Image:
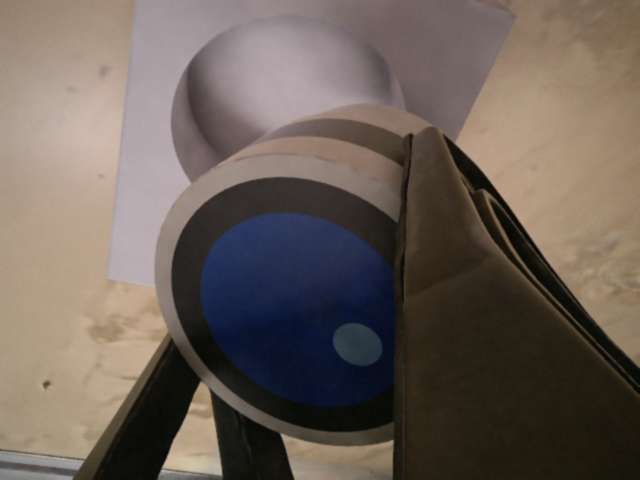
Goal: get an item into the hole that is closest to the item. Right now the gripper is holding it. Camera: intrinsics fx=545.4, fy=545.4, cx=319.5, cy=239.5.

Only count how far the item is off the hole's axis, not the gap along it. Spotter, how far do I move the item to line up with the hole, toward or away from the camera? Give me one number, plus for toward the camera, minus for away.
+10.3 mm

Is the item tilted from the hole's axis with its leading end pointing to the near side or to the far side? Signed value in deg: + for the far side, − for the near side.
13

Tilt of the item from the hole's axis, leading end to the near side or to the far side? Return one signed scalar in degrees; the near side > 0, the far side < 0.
-13

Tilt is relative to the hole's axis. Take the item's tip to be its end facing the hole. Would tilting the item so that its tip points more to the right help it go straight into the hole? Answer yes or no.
no

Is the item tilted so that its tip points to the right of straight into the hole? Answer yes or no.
yes

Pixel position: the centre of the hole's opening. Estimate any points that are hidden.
(290, 136)

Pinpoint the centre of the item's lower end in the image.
(369, 209)

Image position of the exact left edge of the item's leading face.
(272, 210)

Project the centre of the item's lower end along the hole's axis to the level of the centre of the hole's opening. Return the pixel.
(358, 163)

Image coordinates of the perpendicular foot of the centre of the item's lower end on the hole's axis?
(290, 180)

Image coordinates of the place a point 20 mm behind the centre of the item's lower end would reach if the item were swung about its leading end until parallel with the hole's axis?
(381, 263)
